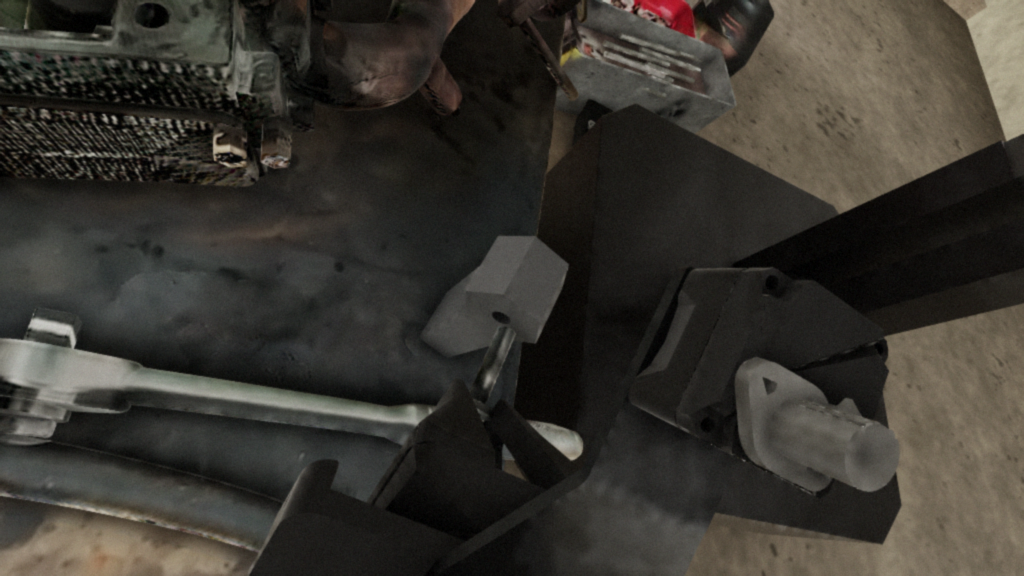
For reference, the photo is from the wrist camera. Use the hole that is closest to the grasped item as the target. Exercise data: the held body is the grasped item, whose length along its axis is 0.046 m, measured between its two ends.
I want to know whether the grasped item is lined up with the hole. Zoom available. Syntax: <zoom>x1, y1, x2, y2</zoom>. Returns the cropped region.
<zoom>470, 290, 580, 400</zoom>
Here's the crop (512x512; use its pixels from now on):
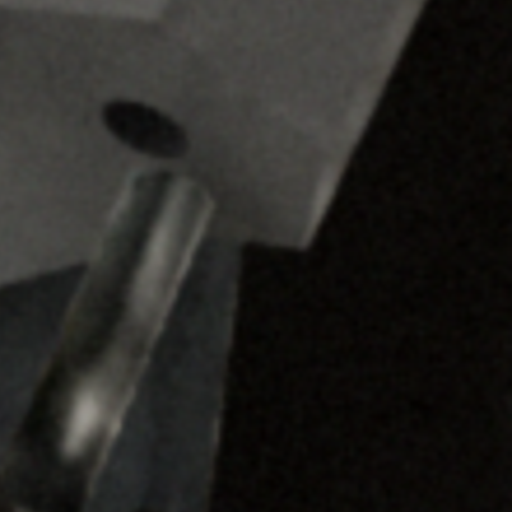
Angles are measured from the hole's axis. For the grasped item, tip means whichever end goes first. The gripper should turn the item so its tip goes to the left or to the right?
So the tip goes to the right.
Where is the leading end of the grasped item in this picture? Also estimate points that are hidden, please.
[173, 187]
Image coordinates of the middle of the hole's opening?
[145, 130]
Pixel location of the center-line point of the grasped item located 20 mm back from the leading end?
[85, 387]
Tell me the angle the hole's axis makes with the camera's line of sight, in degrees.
63.0
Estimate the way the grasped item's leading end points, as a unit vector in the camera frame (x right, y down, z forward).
[0.37, -0.82, 0.44]
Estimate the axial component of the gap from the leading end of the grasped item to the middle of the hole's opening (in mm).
4.0
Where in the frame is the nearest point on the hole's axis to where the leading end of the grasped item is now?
[126, 165]
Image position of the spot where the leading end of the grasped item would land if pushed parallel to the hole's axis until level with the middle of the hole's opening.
[191, 151]
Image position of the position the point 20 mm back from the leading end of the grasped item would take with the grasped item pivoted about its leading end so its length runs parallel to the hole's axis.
[74, 376]
